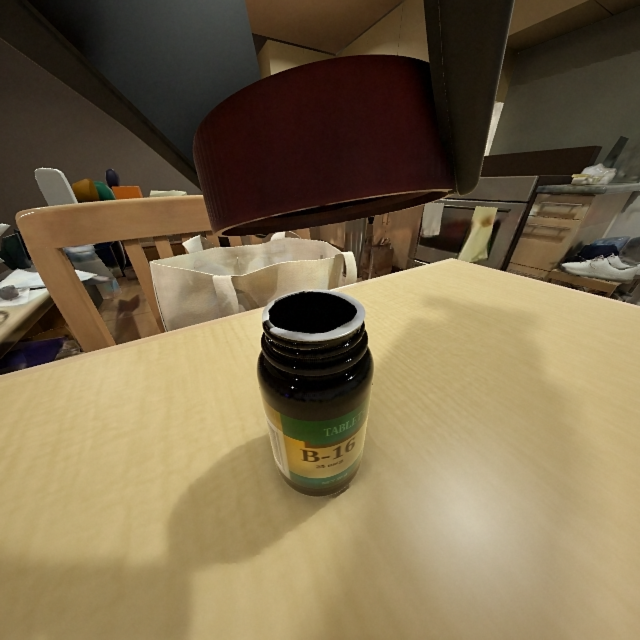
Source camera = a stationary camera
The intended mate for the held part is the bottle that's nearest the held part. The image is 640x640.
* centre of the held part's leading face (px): (329, 218)
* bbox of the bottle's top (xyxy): [261, 288, 365, 339]
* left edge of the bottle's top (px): (262, 310)
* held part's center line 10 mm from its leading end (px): (321, 155)
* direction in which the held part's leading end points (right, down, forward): [0.16, 0.93, 0.33]
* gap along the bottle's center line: 32.7 mm
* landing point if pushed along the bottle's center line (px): (329, 355)
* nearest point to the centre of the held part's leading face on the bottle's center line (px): (310, 206)

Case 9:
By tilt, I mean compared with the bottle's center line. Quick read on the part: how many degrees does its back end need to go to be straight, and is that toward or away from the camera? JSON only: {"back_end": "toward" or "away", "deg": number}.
{"back_end": "toward", "deg": 12}

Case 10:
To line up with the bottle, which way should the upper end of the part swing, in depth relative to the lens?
Toward the lens

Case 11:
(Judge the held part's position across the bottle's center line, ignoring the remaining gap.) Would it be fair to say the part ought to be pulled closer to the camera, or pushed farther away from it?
pushed

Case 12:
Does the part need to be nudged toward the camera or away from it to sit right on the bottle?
Away from it

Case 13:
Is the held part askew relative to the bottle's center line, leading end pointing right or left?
right
